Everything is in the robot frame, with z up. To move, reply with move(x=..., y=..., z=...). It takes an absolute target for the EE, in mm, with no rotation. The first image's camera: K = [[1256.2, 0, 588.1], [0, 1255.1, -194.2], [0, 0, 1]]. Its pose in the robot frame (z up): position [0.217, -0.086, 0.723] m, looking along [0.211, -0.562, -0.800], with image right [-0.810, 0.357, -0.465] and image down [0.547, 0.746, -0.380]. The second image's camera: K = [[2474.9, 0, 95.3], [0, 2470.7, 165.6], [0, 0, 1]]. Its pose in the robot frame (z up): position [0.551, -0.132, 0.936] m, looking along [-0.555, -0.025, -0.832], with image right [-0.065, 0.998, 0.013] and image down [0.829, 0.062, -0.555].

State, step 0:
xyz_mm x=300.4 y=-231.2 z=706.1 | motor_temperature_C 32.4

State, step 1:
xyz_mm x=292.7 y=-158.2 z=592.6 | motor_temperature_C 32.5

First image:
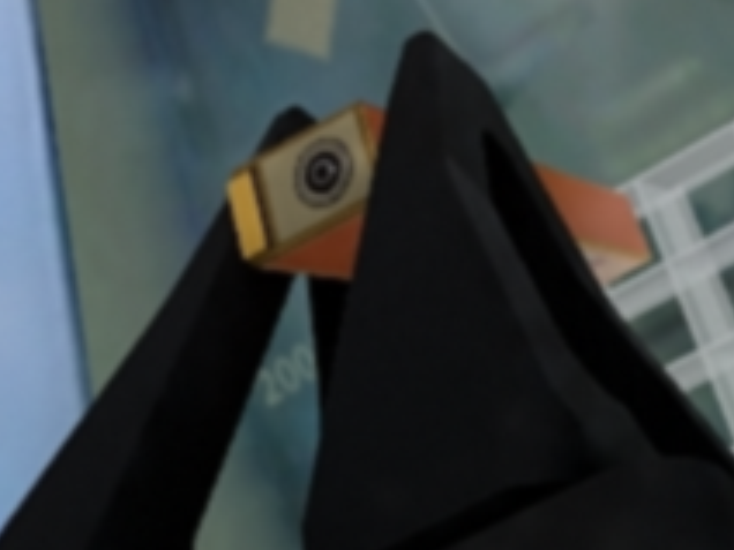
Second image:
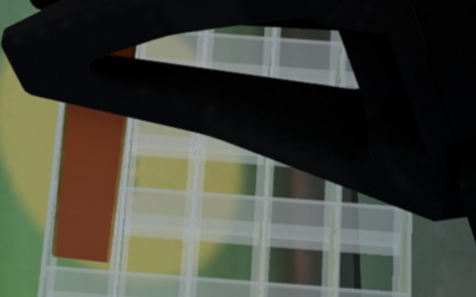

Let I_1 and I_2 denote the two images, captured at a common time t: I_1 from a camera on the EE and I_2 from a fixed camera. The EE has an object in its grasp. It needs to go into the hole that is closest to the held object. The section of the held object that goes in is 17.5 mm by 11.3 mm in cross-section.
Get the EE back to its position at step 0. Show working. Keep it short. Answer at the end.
Now at x=292.7 y=-158.2 z=592.6
Move by x=7.7 y=-73.0 z=113.5
x: 292.7 + 7.7 = 300.4
y: -158.2 - 73.0 = -231.2
z: 592.6 + 113.5 = 706.1
Answer: move(x=300.4, y=-231.2, z=706.1)
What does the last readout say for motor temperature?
32.5 C
